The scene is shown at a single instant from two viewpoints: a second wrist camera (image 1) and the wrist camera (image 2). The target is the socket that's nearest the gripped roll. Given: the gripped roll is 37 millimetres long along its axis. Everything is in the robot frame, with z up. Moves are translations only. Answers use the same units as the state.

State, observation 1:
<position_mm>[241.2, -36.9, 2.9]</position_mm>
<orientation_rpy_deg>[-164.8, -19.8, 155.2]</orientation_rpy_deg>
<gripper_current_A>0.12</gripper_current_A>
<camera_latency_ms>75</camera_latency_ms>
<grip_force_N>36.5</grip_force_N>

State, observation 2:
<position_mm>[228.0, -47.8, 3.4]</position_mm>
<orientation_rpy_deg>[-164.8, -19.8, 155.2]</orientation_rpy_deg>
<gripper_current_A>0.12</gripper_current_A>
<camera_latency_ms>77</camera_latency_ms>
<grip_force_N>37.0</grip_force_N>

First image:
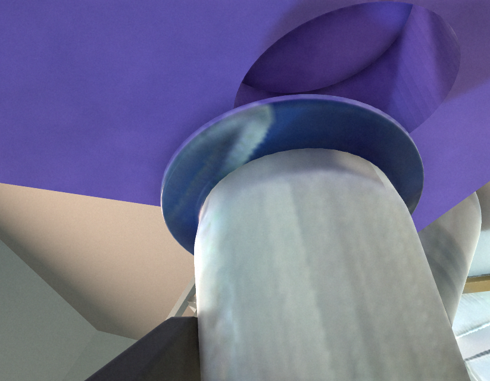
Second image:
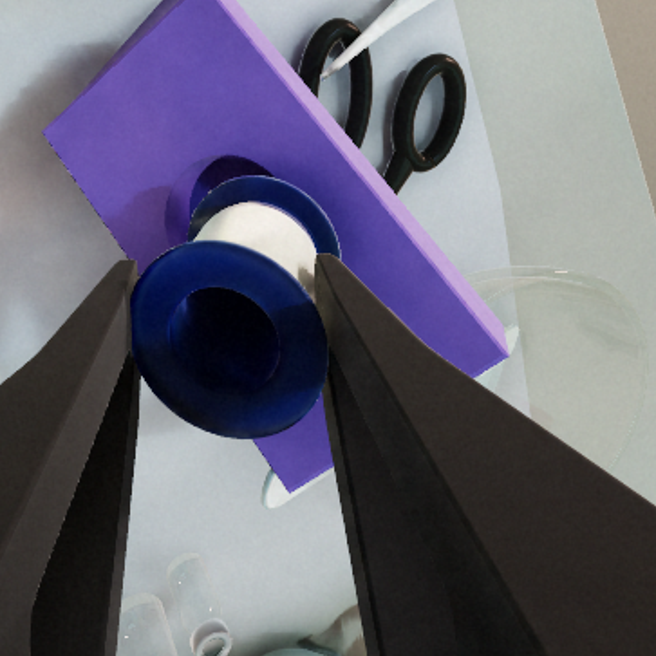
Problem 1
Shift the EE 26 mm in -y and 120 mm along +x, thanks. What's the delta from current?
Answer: [120.0, -26.0, 0.0]
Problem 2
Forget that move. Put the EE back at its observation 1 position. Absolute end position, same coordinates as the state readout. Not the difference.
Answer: [241.2, -36.9, 2.9]
